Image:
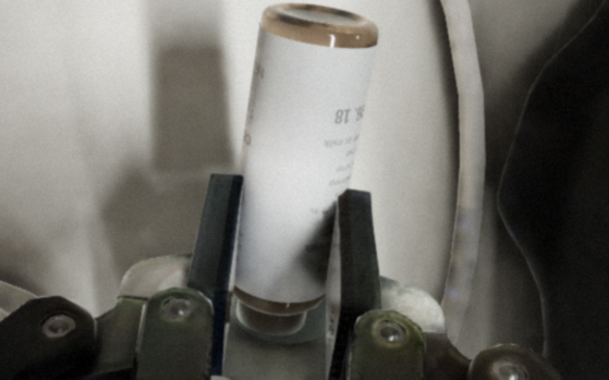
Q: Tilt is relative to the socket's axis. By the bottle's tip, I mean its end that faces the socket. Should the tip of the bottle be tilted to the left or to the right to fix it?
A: The tip should be tilted to the right.
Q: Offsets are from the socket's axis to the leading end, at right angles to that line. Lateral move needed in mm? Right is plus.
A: 2 mm
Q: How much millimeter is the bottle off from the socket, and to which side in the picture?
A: 2 mm to the left
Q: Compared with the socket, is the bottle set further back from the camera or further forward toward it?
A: Further forward
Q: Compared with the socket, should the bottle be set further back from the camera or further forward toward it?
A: Further back
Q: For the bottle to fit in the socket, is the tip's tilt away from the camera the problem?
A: No
